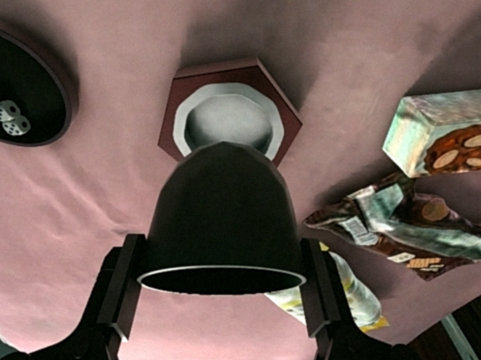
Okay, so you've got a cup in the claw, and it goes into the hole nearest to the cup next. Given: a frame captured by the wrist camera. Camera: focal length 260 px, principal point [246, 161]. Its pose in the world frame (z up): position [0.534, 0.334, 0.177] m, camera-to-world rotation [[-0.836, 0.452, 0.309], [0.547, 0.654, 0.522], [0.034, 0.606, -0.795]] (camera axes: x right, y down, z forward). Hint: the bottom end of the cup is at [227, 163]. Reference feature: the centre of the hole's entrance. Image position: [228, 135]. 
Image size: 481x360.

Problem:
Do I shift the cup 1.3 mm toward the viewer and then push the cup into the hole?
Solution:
No. Tilt the cup's back end 19° toward the viewer, pivoting on its leading end. Then make that move, and slide it straight in.
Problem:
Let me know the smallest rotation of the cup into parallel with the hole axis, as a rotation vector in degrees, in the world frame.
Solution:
[15, -11, 0]
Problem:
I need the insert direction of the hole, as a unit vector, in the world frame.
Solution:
[0.00, 0.00, -1.00]
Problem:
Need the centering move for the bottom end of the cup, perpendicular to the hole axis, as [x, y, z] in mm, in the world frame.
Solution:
[-0.8, -1.0, 0.0]
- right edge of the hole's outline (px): [273, 137]
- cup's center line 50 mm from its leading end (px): [224, 245]
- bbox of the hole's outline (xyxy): [184, 94, 272, 169]
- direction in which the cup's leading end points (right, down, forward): [-0.01, -0.83, 0.56]
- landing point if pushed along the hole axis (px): [228, 137]
